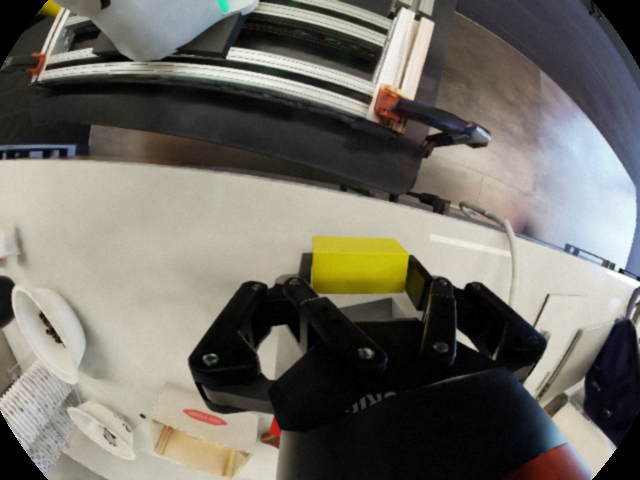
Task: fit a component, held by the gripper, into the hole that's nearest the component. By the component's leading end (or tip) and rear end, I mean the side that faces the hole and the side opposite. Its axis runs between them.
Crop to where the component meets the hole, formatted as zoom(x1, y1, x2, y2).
zoom(260, 200, 450, 390)
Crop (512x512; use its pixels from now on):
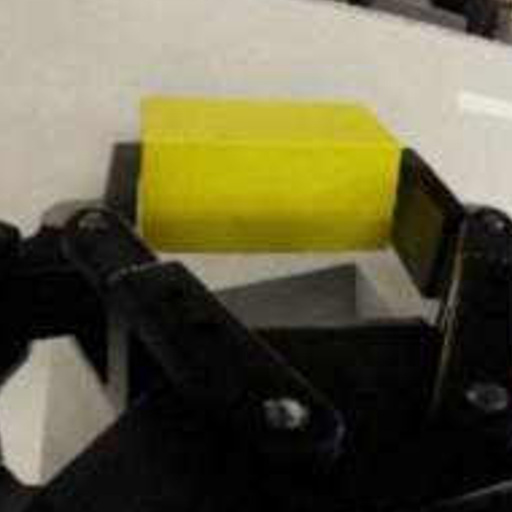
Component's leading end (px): x=259, y=225
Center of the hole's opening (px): x=266, y=309
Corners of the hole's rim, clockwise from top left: x=149, y=301, x=355, y=261, x=394, y=314, x=158, y=364
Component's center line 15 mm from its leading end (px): x=265, y=172
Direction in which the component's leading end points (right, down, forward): [-0.04, 0.94, 0.33]
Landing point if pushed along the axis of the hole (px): x=267, y=309
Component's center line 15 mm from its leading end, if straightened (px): x=253, y=172
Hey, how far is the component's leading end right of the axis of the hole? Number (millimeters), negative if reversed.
0.1
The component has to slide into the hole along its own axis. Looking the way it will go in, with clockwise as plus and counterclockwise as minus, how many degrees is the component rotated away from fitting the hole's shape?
+4°
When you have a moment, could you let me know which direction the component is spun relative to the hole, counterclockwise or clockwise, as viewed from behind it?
Clockwise
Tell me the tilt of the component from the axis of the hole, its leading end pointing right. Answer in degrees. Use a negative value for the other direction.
-11
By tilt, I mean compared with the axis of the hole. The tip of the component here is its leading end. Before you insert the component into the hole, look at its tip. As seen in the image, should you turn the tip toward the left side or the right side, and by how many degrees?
The right side, 11 degrees
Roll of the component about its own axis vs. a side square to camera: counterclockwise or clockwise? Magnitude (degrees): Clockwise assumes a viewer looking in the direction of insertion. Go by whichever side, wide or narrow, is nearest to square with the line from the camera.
12° counterclockwise
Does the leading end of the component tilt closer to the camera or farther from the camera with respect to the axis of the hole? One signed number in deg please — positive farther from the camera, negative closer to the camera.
2
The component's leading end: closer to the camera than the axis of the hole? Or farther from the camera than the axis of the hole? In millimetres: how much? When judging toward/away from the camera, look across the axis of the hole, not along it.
0.0 mm
